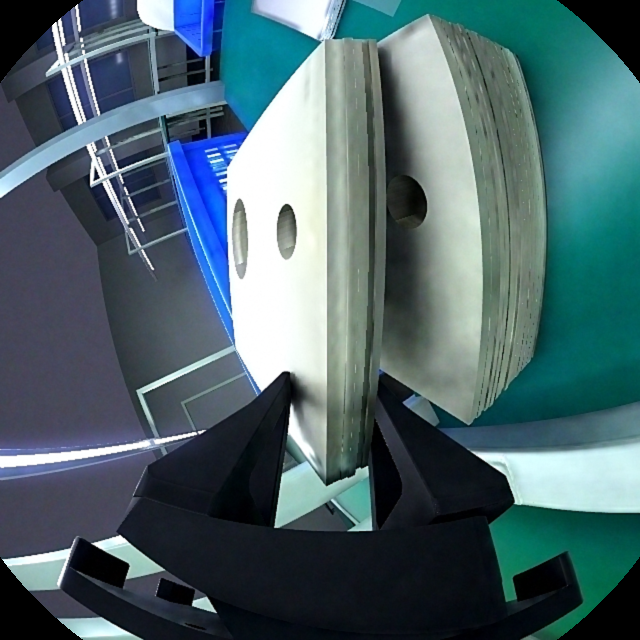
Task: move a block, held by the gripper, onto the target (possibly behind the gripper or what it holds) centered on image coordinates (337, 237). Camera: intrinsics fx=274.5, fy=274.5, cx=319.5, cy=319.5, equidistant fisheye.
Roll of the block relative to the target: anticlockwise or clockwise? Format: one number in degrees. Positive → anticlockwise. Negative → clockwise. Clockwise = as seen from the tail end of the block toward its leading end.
2

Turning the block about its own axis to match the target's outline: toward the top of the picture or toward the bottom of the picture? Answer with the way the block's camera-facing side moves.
Down

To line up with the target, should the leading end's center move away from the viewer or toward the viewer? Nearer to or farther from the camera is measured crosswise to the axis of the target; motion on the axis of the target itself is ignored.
Toward

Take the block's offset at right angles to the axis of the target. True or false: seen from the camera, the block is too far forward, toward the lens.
False

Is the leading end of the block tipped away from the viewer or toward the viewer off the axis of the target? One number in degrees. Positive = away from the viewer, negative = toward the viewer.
2

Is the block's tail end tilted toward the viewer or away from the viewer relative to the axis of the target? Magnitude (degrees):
2 deg toward

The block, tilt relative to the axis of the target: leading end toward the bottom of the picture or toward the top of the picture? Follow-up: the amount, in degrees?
16 deg down

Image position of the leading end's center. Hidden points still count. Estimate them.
(283, 252)

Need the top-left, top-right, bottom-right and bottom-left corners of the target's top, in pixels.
(256, 143), (428, 12), (469, 426), (305, 321)

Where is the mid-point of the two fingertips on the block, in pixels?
(328, 383)

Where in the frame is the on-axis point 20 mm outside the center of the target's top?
(305, 247)

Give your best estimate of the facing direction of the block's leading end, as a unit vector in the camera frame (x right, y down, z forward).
[0.89, -0.13, 0.44]

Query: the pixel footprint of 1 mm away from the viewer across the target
0.9

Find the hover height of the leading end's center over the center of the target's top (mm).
26

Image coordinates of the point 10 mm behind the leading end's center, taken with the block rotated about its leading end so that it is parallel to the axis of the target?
(267, 258)

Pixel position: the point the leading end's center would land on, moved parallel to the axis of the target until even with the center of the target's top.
(322, 239)
